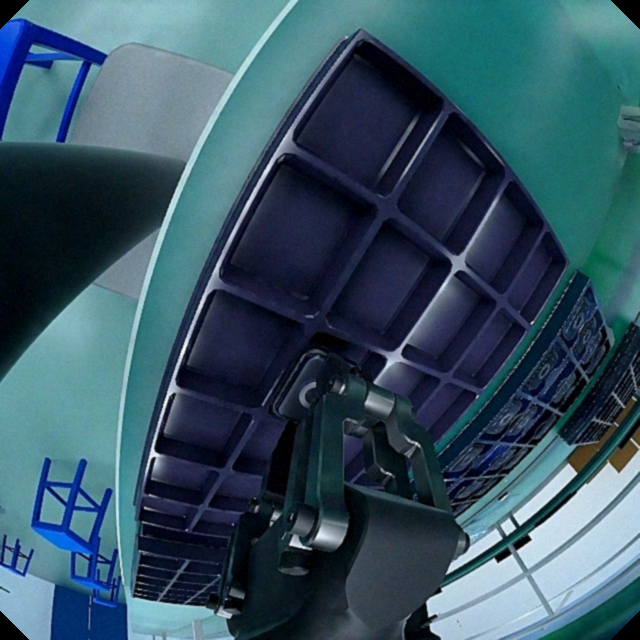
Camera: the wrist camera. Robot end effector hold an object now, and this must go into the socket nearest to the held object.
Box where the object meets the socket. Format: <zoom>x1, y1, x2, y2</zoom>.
<zoom>170, 190, 470, 490</zoom>
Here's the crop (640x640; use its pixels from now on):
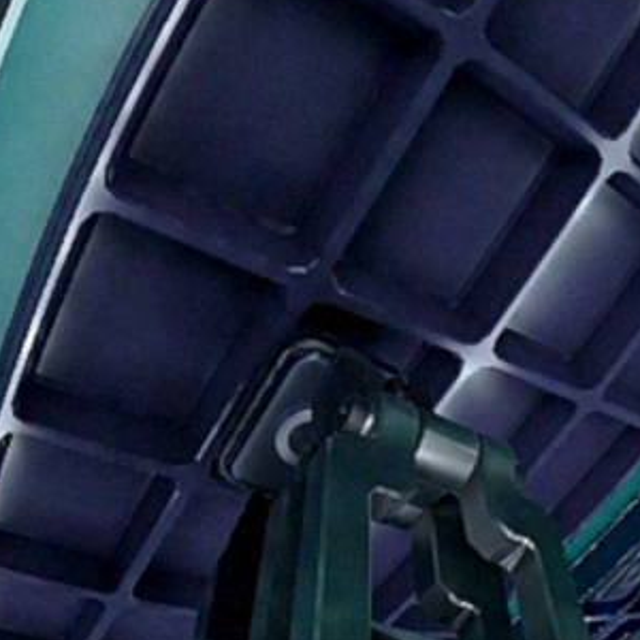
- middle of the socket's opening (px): (336, 420)
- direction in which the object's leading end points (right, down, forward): [-0.07, -0.35, 0.93]
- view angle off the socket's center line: 44.0°
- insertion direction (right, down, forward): [-0.24, -0.47, 0.85]
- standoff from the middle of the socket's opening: 6.7 mm
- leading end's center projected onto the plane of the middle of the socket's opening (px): (304, 403)

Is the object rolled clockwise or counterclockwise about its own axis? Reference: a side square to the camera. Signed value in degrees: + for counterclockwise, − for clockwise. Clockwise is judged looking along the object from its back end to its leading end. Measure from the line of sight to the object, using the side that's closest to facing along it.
-34.4

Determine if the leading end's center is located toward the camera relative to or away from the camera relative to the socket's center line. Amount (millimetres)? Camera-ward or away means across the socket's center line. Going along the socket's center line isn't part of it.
toward, 10.5 mm

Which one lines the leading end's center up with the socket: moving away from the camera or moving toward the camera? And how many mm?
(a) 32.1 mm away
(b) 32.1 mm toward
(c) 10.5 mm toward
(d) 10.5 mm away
d

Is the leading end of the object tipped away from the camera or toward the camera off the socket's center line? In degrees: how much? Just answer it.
away, 10.4°
